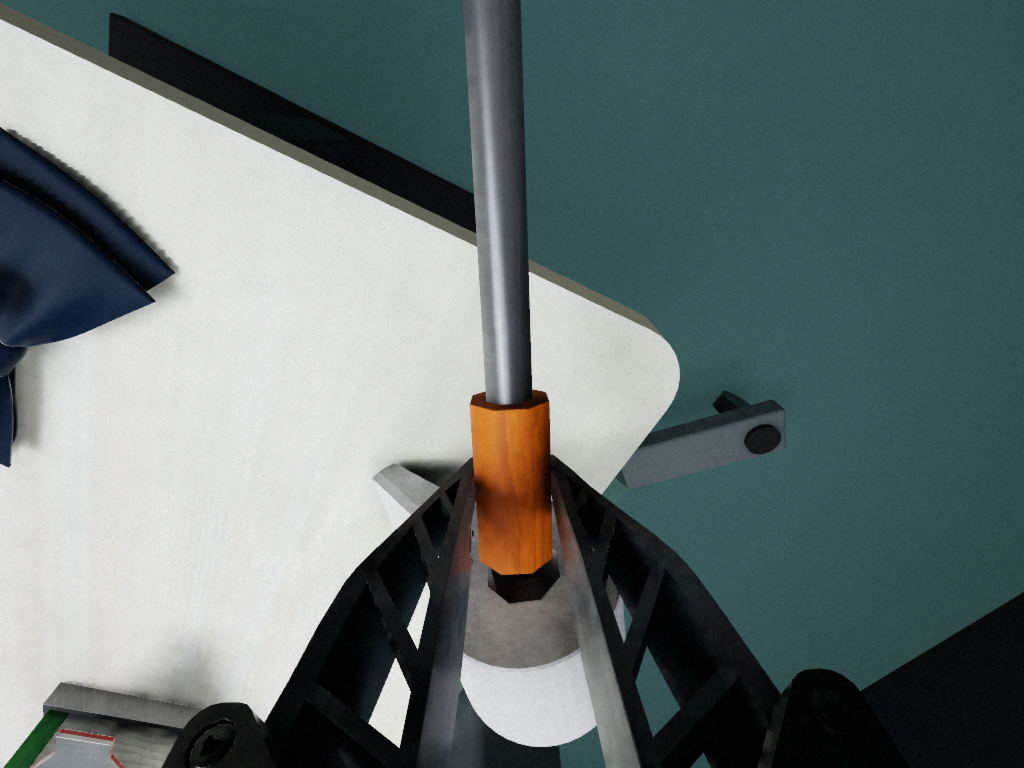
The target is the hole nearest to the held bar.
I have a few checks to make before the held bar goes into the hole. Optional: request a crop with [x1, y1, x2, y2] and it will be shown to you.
[170, 280, 650, 760]
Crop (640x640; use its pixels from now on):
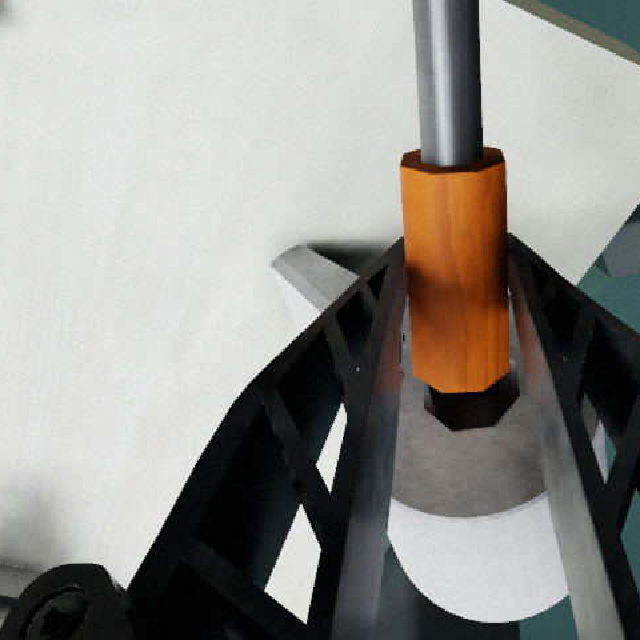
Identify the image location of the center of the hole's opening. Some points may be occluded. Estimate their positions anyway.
(470, 384)
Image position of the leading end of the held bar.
(461, 361)
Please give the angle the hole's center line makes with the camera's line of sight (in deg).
37.7°
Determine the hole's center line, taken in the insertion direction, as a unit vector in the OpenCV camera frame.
[0.17, 0.85, 0.49]
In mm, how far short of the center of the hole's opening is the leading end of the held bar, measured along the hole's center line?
15 mm
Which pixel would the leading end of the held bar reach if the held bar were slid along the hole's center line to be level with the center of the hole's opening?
(474, 413)
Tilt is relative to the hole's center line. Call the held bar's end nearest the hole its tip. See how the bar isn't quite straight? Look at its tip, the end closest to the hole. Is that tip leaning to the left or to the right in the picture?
Left
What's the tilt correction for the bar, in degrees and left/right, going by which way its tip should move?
9.7° right
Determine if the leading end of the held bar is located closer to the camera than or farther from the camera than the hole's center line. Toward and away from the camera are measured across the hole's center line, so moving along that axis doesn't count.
closer
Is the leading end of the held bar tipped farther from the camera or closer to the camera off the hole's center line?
closer
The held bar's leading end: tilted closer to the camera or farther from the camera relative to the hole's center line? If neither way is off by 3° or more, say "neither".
closer
